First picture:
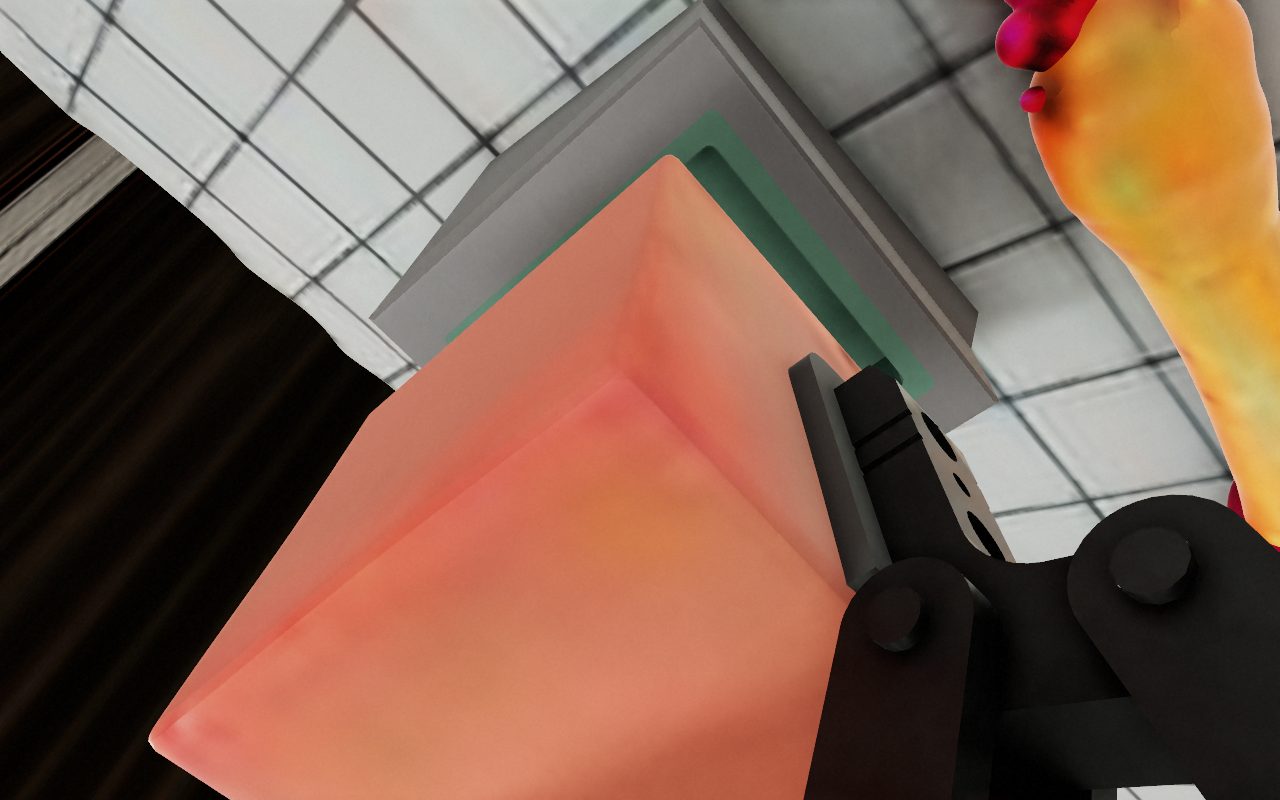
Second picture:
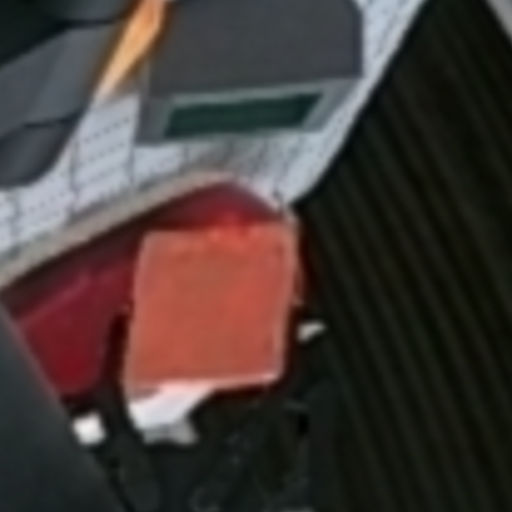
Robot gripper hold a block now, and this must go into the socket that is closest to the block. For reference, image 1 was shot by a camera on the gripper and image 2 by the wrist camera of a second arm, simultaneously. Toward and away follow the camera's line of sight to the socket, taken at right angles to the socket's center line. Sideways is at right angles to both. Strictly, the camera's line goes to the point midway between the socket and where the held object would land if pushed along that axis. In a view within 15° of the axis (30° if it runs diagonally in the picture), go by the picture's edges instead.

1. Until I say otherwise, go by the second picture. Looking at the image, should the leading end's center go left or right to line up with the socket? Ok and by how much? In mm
6 mm right

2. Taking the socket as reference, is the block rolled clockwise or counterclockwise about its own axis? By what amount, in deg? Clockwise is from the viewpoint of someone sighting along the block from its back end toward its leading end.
1 degree counterclockwise

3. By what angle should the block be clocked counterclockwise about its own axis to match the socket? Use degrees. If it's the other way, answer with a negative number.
-1

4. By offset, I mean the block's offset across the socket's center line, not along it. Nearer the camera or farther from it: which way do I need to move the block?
Nearer the camera.

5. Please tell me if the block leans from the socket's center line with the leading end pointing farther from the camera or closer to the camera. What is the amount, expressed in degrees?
0 degrees

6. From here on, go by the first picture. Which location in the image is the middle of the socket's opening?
x=688, y=362

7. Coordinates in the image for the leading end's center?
x=651, y=439

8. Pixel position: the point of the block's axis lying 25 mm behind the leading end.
x=640, y=531

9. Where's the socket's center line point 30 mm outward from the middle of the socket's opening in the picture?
x=683, y=431

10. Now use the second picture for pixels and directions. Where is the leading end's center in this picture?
x=216, y=237

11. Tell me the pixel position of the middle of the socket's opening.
x=241, y=117

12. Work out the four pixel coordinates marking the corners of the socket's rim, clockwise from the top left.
x=174, y=105, x=326, y=91, x=301, y=126, x=162, y=138

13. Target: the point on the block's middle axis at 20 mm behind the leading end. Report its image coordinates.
x=211, y=280

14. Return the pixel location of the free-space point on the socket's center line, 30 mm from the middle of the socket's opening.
x=236, y=180

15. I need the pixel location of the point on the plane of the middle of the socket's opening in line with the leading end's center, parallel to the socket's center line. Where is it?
x=227, y=124

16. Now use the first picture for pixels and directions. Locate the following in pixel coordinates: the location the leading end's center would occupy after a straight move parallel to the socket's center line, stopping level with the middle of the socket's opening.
x=667, y=309

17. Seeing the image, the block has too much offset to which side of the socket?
The left

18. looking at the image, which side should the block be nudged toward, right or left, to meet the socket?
right
